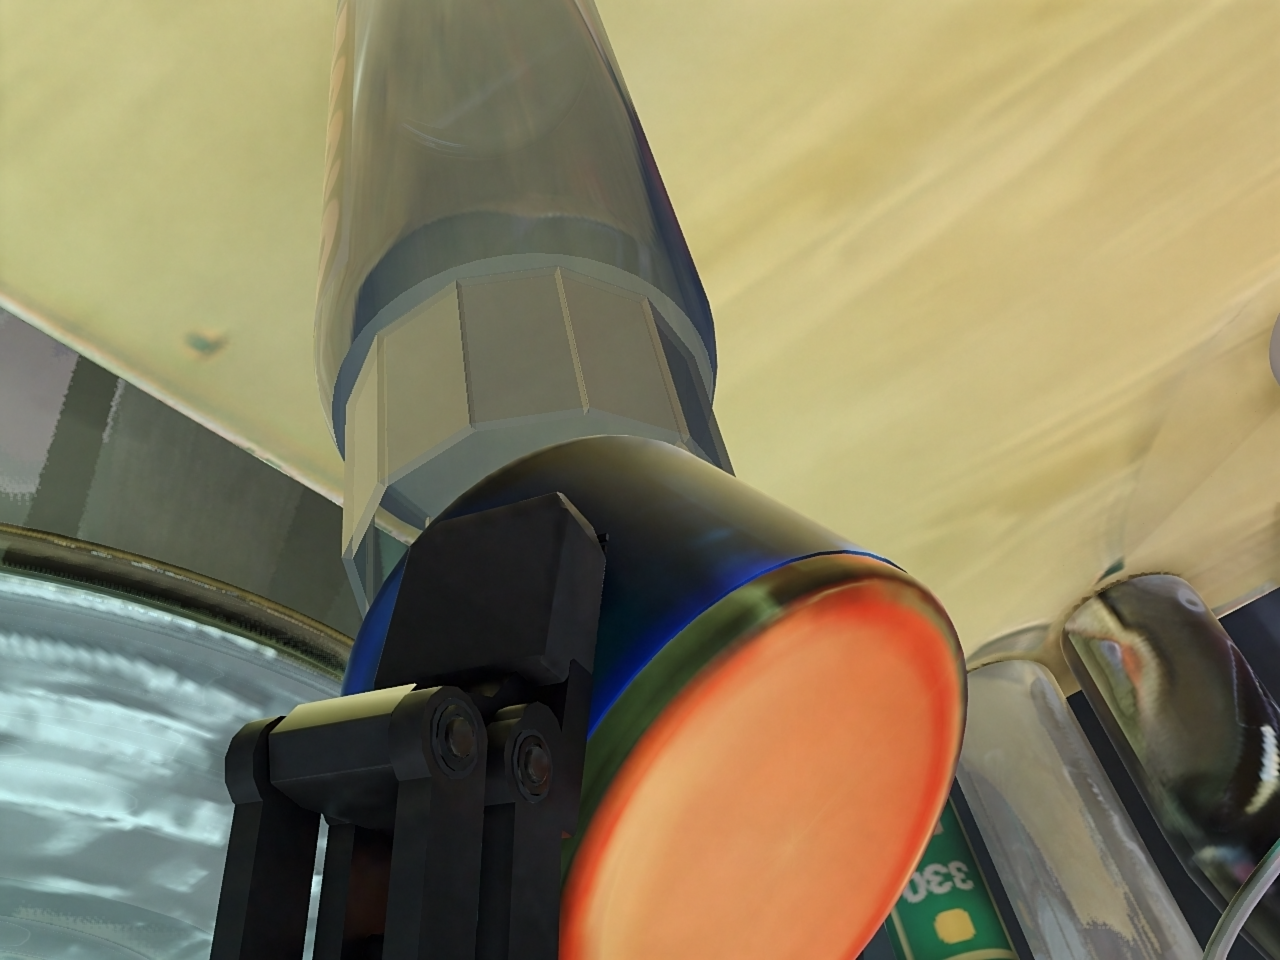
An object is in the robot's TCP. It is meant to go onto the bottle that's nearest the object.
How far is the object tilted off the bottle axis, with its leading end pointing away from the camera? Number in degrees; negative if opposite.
15

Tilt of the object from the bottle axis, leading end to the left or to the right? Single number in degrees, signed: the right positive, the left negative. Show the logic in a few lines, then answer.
Leading end at [564, 664]
30 mm back along its center line: [720, 788]
If it were straight, that would be at [598, 883]
The difference has a component of 134.7 px to the right
At about 9.1 px/mm, that's 134.7 / 9.1 = 14.8 mm
Its rear end leans asin(14.8 / 30) = 30° that way, so its leading end points to the left
Final answer: -30
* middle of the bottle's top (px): [551, 561]
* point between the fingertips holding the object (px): [681, 678]
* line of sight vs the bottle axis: 48°
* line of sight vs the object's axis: 47°
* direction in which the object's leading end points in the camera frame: [-0.62, -0.33, 0.71]
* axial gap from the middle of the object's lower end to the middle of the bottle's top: 17.9 mm
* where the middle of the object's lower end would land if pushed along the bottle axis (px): [548, 562]
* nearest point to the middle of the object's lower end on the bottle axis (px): [567, 663]
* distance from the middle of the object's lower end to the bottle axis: 0.4 mm
